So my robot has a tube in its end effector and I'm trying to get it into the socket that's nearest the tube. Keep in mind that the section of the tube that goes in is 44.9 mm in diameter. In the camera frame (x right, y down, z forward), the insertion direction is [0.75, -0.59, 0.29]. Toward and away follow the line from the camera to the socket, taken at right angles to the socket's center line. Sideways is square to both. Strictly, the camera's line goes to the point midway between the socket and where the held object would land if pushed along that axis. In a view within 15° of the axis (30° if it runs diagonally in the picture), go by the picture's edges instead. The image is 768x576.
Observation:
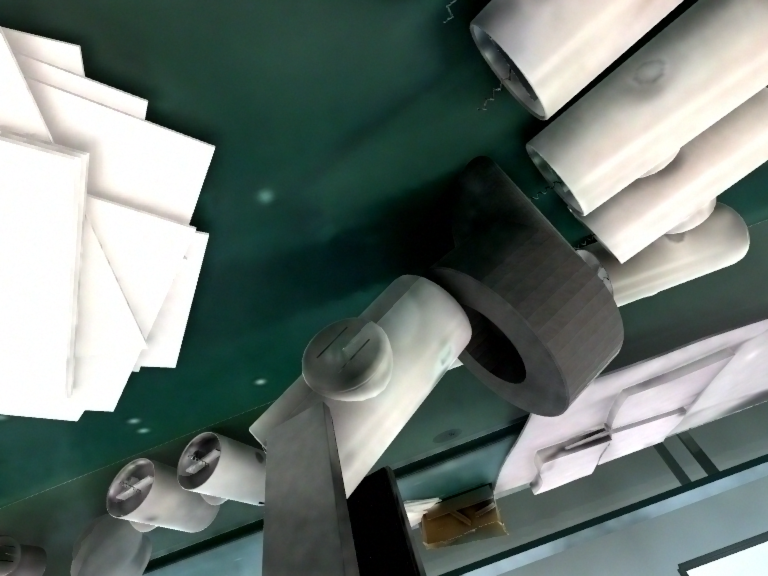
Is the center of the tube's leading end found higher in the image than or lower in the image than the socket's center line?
higher
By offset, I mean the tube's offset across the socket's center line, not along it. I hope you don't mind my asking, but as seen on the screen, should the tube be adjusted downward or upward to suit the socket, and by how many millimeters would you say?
Downward, 27.0 mm
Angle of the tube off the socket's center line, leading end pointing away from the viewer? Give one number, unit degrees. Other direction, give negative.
7
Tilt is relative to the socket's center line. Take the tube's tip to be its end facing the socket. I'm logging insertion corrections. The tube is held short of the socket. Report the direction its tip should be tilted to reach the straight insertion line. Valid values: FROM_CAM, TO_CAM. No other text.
TO_CAM
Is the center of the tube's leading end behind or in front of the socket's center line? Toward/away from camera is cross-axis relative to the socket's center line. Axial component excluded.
behind
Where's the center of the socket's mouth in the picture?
(483, 343)
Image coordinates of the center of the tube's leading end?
(433, 308)
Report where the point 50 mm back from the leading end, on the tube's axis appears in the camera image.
(363, 387)
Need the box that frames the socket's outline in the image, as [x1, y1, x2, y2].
[446, 303, 525, 383]
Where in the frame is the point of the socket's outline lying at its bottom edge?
(519, 383)
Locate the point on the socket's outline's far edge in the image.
(468, 352)
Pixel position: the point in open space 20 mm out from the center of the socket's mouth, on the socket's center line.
(452, 372)
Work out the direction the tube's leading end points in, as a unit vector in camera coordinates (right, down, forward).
[0.64, -0.65, 0.42]
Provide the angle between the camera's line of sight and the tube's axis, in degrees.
63°
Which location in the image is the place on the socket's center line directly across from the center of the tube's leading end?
(476, 349)
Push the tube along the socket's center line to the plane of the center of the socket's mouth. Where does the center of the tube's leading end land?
(440, 302)
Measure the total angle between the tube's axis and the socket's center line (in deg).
10°
